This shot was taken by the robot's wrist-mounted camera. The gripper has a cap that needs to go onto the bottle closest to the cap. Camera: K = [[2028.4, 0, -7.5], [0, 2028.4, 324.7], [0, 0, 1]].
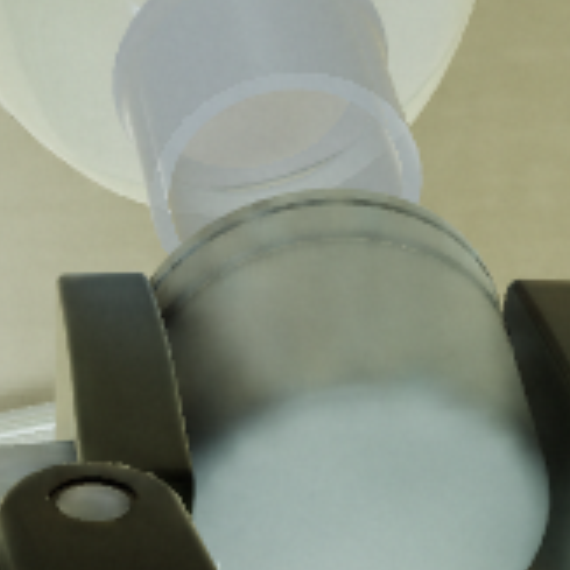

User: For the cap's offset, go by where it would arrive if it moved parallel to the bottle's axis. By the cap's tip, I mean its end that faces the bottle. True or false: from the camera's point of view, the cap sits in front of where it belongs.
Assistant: False
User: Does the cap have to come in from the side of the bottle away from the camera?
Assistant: Yes
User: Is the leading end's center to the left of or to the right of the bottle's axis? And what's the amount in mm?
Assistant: left, 2 mm
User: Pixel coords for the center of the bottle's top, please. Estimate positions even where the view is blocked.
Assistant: (287, 193)
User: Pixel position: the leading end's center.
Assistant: (310, 340)
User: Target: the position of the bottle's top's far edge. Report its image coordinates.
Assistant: (317, 301)
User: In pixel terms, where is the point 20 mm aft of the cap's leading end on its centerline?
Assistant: (344, 494)
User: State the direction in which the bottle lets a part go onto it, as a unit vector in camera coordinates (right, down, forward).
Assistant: [-0.03, -0.57, 0.82]
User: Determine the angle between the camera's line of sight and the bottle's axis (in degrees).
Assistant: 32°
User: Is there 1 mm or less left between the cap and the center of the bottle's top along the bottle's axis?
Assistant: no
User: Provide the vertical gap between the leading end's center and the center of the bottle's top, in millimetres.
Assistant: 19 mm
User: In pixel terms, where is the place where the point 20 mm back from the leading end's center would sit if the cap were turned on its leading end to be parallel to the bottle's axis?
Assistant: (351, 490)
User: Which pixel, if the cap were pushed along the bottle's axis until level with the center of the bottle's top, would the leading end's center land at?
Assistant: (278, 224)
